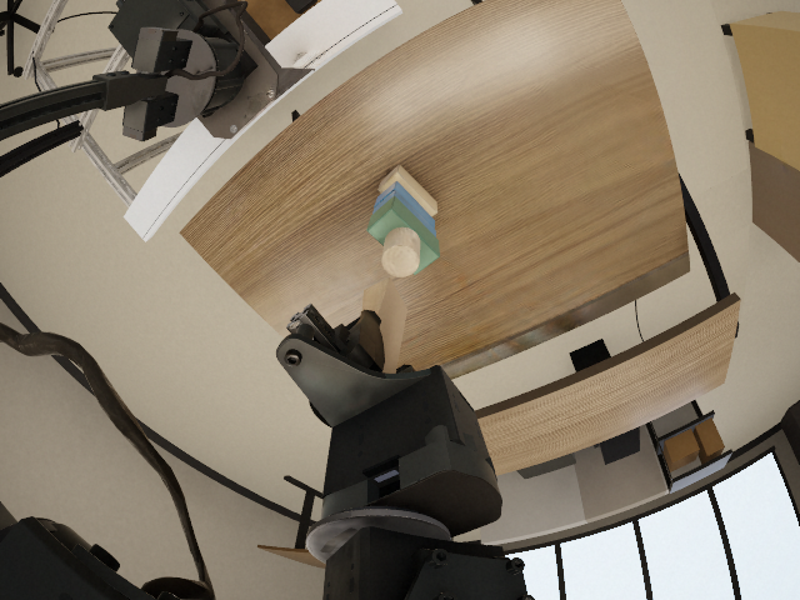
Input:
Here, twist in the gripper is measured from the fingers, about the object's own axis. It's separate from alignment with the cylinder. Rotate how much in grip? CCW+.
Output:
+8°
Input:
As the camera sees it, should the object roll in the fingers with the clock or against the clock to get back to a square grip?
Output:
against the clock
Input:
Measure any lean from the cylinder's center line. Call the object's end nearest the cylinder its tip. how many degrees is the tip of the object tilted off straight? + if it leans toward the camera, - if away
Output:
-13°
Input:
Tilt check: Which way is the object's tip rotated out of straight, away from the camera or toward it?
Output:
The tip is rotated 13° away from the camera.
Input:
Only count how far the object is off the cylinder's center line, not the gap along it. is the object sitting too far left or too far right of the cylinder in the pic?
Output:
too far left
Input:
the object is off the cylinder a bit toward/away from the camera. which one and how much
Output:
away, 8.1 mm
